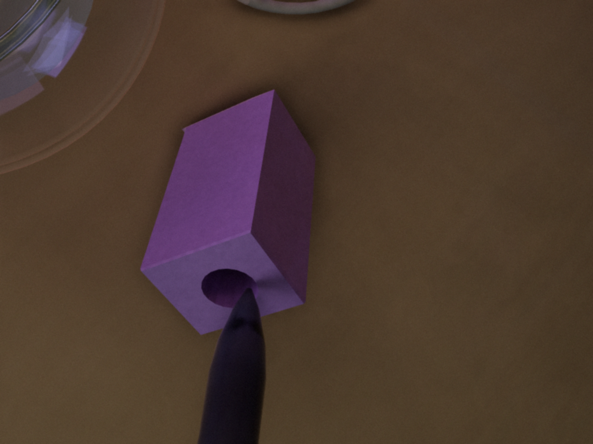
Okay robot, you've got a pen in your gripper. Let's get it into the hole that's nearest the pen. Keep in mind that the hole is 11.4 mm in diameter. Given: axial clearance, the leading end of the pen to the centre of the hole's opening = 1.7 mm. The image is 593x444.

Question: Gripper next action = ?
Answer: Swing the pen's rear end 8 deg away from the camera, pivoting on its leading end. Shift the pen 3.8 mm left and 2.2 mm away from the camera. Then push it straight in.

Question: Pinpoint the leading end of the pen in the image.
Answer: (248, 290)

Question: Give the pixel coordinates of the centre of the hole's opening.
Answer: (229, 288)

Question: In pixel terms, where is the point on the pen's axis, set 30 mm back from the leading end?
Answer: (232, 411)

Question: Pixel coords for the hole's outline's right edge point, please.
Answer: (258, 293)

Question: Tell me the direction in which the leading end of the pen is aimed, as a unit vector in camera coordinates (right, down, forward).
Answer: [0.03, -0.56, 0.83]

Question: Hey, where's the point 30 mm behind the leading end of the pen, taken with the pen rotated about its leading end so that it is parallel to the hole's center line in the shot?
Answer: (227, 427)

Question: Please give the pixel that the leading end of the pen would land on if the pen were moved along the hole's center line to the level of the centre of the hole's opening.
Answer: (249, 284)
